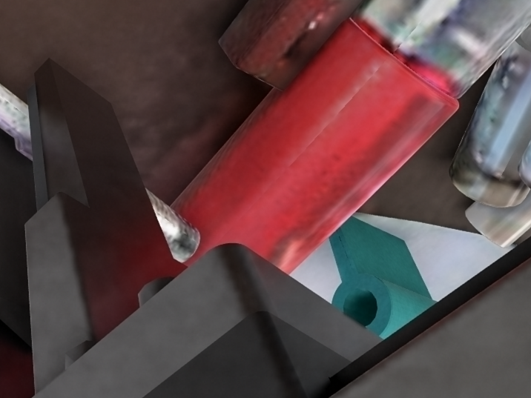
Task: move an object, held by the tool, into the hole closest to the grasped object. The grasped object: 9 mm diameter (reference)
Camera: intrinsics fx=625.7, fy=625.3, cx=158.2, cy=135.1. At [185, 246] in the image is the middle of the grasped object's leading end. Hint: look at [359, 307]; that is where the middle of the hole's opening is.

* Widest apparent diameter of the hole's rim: 40 px
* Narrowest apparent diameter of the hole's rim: 34 px
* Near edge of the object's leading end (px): [197, 250]
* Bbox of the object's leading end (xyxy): [169, 227, 201, 265]
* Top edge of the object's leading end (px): [195, 227]
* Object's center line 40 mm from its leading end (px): [38, 135]
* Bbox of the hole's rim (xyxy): [343, 288, 377, 327]
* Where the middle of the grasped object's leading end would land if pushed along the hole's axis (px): [348, 303]
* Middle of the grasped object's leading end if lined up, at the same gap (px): [195, 250]

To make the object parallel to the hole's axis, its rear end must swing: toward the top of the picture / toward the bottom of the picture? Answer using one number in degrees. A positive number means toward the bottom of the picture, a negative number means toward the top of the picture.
15

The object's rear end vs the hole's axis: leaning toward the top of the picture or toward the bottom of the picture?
Up

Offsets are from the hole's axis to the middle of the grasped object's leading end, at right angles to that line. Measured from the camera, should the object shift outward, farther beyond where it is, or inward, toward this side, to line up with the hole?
Inward

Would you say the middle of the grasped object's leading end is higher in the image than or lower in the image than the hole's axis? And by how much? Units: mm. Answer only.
0 mm

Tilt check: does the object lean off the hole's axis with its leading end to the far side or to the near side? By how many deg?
Near side, 4 deg

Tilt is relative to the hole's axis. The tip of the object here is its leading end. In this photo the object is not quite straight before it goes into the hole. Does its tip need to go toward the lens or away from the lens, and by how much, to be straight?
Away from the lens, 4°
